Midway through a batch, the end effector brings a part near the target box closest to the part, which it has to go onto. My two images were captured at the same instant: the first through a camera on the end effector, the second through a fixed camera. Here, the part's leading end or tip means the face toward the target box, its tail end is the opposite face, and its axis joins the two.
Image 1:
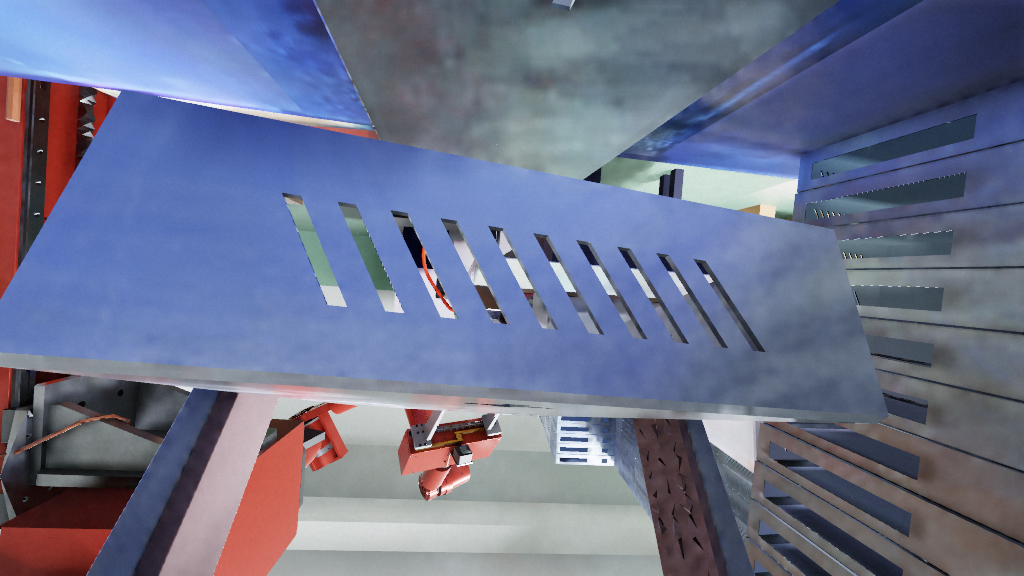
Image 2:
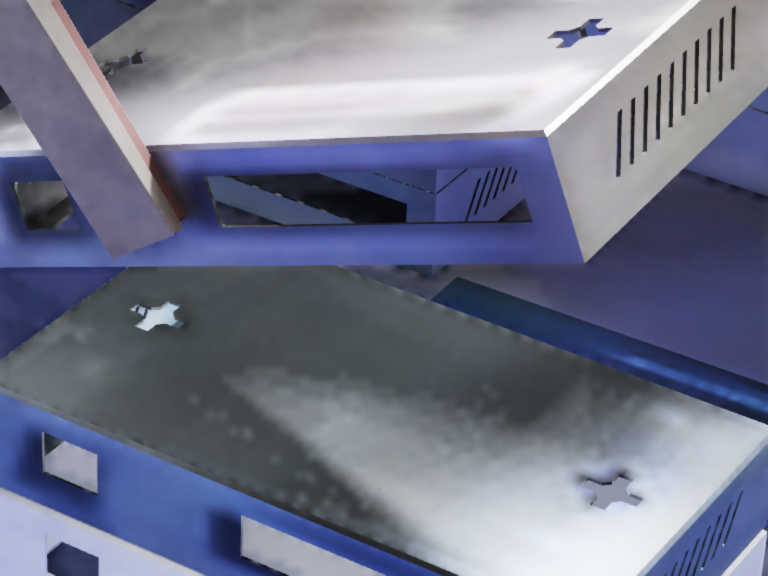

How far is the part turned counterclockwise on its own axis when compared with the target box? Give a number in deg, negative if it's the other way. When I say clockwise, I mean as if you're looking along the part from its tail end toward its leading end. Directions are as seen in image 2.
-1
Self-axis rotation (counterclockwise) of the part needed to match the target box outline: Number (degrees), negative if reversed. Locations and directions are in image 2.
+1
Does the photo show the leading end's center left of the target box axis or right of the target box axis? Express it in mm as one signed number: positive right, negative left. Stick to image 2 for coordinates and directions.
-2.6
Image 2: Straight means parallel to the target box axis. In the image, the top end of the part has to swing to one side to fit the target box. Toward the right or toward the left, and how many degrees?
Toward the right, 19°
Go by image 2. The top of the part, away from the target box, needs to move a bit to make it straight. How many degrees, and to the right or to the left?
19° to the right
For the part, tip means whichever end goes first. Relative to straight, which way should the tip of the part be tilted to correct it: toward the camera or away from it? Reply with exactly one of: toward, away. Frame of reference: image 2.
away
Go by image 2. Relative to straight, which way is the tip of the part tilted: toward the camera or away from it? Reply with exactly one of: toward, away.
toward
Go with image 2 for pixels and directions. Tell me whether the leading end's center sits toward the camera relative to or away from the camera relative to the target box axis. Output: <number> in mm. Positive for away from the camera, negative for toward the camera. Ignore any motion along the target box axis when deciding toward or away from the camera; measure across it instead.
-6.1
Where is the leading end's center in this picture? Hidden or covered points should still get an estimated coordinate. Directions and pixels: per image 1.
(471, 322)
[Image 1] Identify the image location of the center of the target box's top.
(505, 128)
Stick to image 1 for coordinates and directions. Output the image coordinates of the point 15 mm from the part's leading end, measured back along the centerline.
(467, 367)
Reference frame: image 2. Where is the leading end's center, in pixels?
(374, 166)
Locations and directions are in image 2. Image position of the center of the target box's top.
(374, 402)
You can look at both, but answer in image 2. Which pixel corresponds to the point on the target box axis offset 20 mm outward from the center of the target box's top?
(378, 329)
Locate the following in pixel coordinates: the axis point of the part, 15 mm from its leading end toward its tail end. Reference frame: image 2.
(354, 104)
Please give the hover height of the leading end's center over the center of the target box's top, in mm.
66.4
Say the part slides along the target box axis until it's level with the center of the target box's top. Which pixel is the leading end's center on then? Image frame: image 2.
(363, 416)
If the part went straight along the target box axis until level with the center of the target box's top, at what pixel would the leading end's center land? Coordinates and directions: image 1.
(486, 126)
